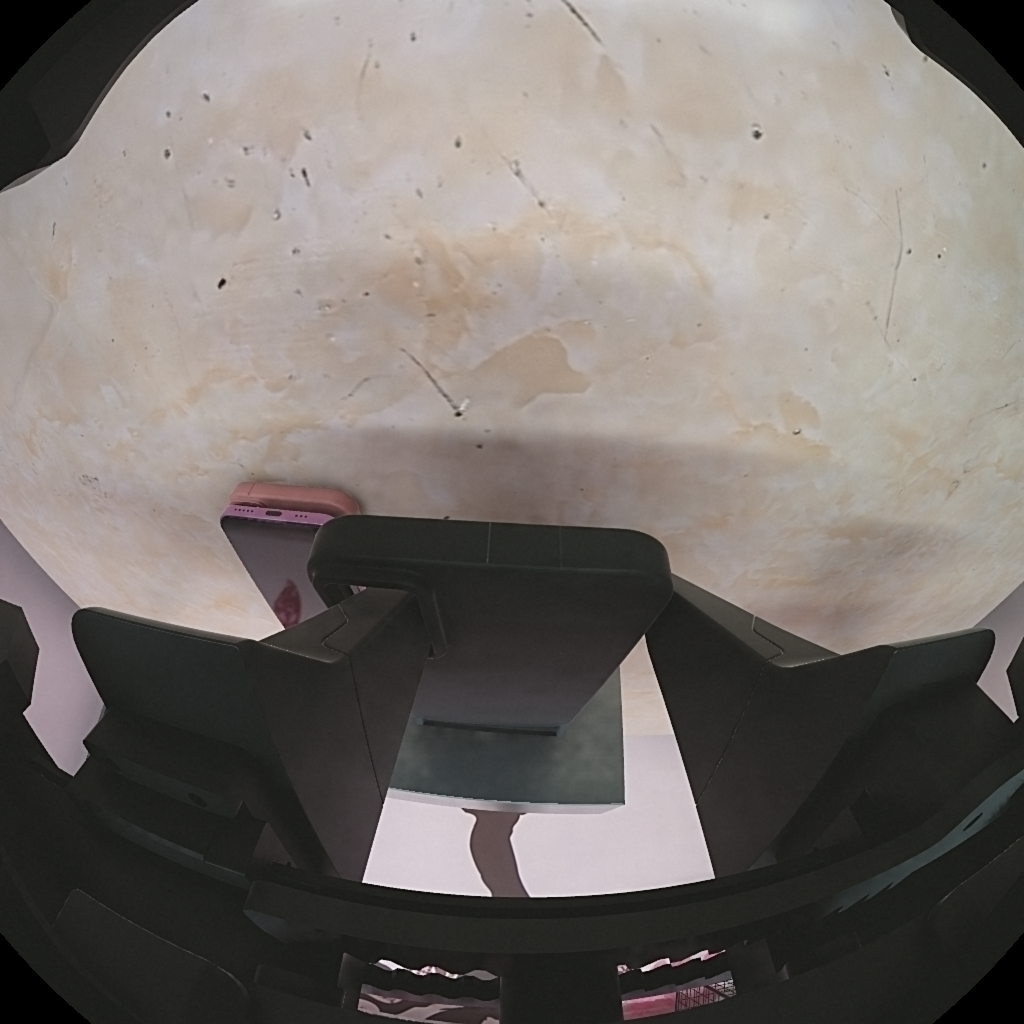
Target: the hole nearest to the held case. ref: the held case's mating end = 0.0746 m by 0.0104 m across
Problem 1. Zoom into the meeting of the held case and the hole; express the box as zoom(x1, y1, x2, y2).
zoom(310, 360, 710, 760)
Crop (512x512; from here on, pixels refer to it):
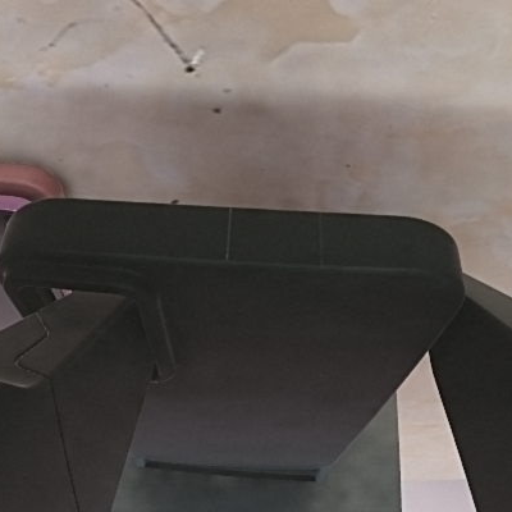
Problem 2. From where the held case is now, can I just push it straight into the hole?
No. Swing the held case's tail end 5 degrees farther from the camera, pivoting on its leading end. Then slide it straight in.
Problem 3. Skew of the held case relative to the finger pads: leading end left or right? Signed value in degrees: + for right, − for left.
0
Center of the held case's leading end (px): (229, 454)
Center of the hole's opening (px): (230, 461)
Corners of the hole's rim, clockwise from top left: (134, 436), (328, 452), (328, 482), (130, 465)
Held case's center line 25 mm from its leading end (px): (229, 439)
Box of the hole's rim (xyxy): [130, 436, 328, 482]
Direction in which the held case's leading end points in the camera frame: [-0.04, 0.60, 0.80]
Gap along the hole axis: 11.7 mm
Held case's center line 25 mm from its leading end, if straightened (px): (230, 432)
